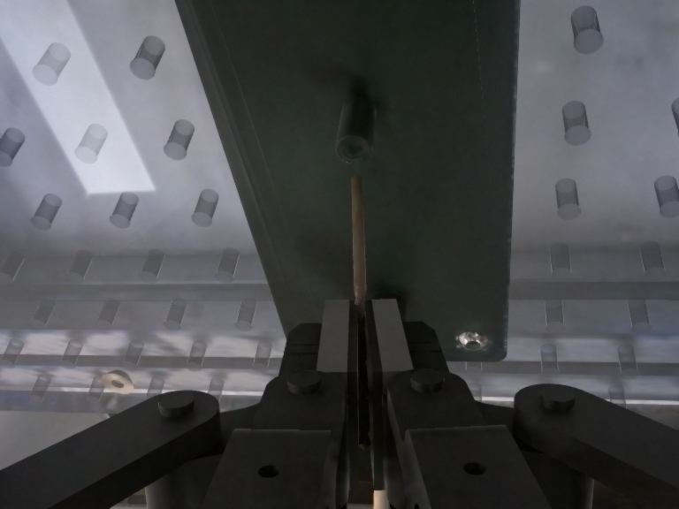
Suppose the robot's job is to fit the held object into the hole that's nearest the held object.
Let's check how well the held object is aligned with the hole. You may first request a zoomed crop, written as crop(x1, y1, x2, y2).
crop(250, 100, 460, 310)
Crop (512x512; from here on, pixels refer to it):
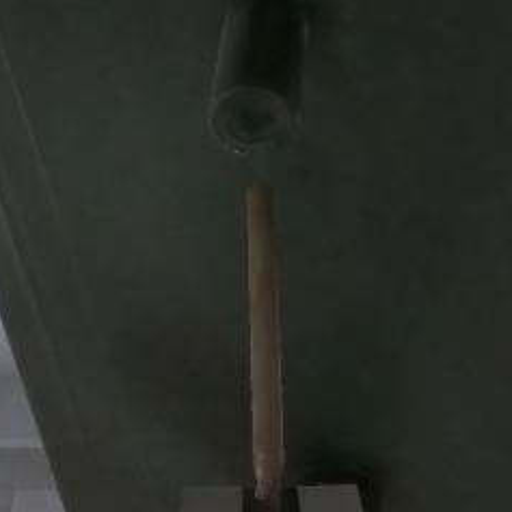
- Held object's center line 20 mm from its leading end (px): x=266, y=383
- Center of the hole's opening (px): x=251, y=124
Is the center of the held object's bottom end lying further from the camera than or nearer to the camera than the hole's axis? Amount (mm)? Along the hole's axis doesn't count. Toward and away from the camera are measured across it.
6.2 mm further
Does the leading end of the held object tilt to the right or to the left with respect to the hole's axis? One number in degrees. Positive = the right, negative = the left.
-8.2
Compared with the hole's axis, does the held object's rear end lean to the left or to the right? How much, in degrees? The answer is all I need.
8.2° right
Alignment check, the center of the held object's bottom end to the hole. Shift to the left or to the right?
Left
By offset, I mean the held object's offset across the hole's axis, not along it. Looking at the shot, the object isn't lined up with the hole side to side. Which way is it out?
Right
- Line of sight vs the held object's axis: 55.2°
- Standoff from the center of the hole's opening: 1.7 mm
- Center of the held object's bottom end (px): x=260, y=190
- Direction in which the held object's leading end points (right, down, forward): [-0.01, -0.87, 0.48]
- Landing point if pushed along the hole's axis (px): x=262, y=177
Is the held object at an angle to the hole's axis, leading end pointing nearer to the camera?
Yes
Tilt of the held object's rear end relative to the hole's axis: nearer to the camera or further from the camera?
Further
